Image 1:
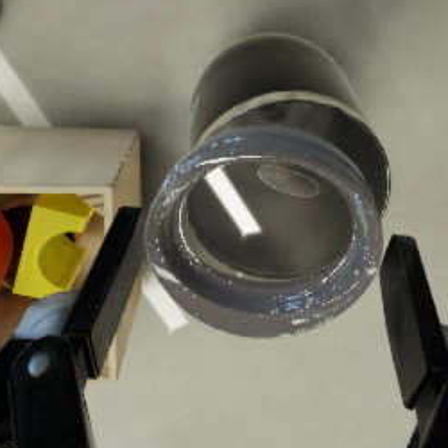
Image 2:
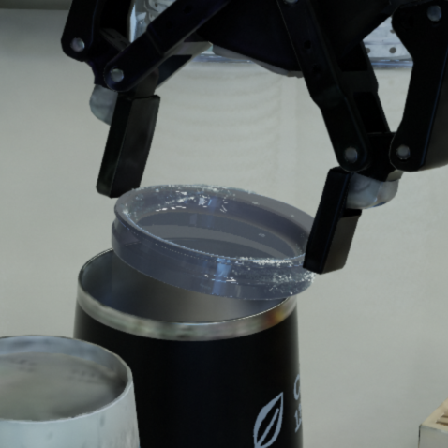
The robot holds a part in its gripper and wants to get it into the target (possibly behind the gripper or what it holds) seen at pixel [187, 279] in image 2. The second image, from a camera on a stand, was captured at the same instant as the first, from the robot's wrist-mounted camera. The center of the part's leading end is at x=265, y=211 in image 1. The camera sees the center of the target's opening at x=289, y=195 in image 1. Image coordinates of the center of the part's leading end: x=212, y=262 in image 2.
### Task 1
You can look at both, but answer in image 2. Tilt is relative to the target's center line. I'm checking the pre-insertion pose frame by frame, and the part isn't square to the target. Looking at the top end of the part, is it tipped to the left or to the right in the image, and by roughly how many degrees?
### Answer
To the right, about 9°
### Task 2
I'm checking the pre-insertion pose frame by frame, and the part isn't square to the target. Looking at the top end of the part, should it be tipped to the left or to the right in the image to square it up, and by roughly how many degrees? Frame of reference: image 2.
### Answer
To the left, about 9°
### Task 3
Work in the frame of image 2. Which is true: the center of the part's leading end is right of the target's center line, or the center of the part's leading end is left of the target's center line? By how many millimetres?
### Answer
8.9 mm right
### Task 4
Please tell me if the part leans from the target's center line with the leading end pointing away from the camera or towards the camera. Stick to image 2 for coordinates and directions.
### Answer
Towards
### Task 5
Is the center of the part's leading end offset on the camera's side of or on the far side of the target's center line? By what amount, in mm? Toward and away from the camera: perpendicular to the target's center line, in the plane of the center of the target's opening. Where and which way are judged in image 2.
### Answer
3.8 mm to the camera's side
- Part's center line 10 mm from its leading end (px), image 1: x=264, y=234
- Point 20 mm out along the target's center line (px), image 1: x=297, y=232
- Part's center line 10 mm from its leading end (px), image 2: x=217, y=236
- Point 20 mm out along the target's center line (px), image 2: x=188, y=227
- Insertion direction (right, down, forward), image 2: [-0.02, 0.93, 0.37]
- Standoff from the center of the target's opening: 8.5 mm
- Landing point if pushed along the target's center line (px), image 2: x=211, y=284
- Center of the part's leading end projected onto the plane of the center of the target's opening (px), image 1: x=264, y=196
